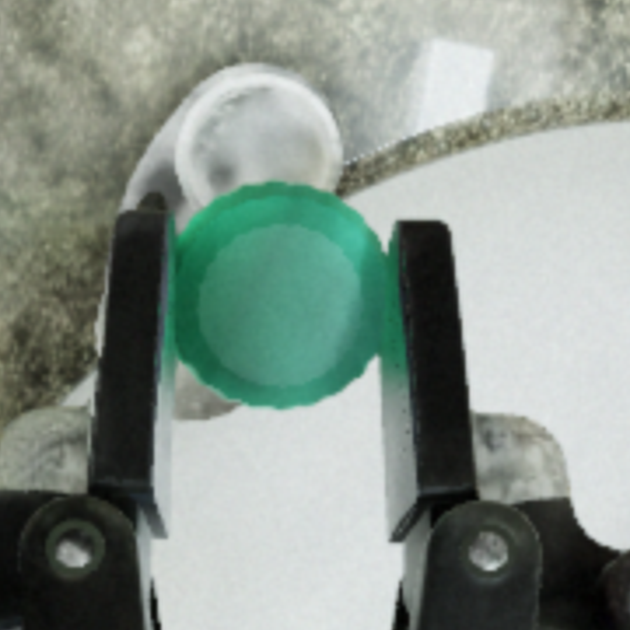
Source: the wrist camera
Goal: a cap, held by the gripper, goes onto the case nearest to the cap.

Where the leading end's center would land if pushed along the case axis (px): (267, 256)
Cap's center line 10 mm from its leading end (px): (280, 306)
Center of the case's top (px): (258, 157)

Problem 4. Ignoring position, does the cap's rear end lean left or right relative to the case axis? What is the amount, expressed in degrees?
0°

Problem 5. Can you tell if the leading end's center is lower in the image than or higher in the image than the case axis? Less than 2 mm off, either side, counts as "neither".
Lower

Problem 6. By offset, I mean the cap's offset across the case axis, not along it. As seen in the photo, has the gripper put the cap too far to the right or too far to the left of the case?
It has put it too far to the right.

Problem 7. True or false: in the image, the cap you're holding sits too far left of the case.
False
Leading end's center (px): (276, 291)
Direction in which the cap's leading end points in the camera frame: [0.00, -0.14, 0.99]
